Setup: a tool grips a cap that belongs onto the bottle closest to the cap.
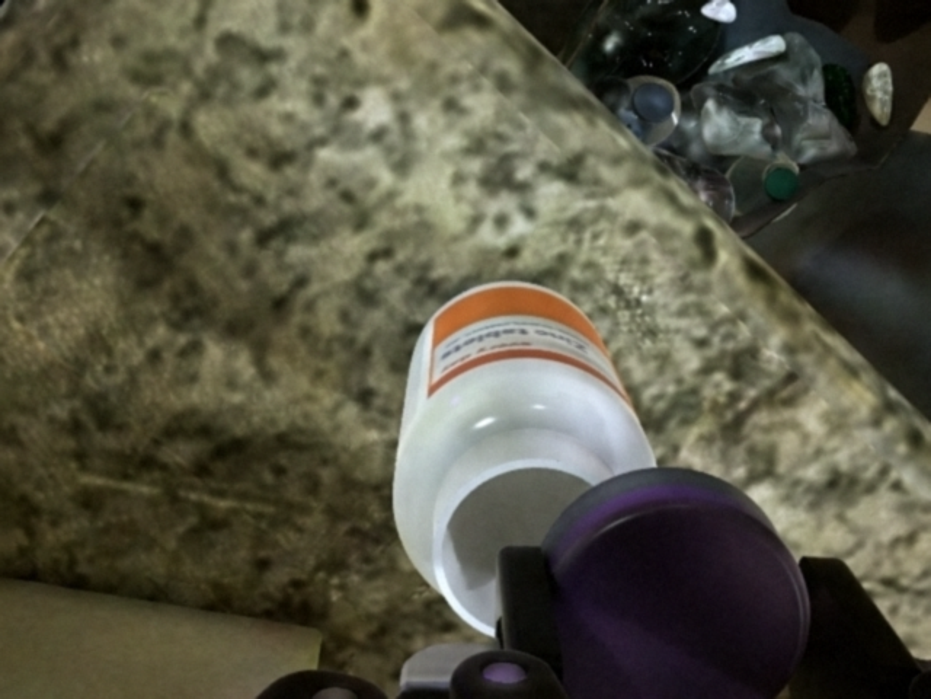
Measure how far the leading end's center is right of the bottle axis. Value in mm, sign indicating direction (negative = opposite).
18.1

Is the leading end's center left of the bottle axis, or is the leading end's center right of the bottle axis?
Right
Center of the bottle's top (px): (534, 553)
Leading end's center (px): (658, 585)
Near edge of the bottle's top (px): (509, 460)
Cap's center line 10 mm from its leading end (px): (670, 617)
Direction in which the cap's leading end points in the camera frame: [0.00, -0.26, 0.97]
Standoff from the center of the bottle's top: 13.7 mm
